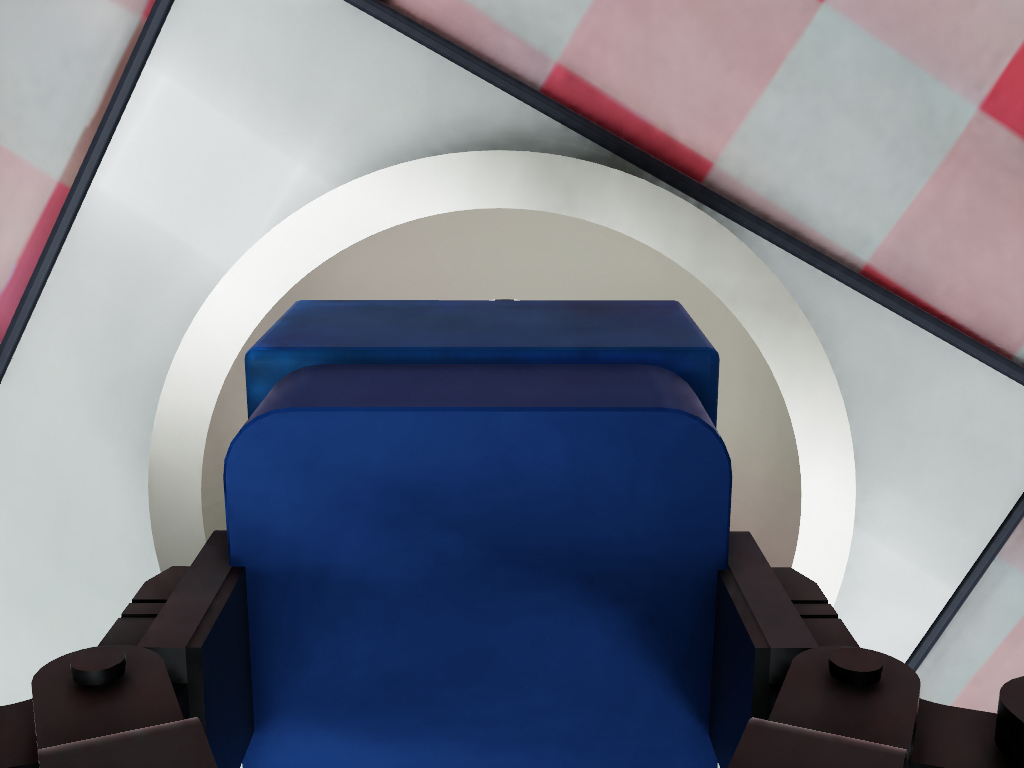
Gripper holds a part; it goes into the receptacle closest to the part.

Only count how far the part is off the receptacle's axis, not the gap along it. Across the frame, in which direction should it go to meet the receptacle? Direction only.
right

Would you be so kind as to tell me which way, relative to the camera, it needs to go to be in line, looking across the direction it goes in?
Away from the camera
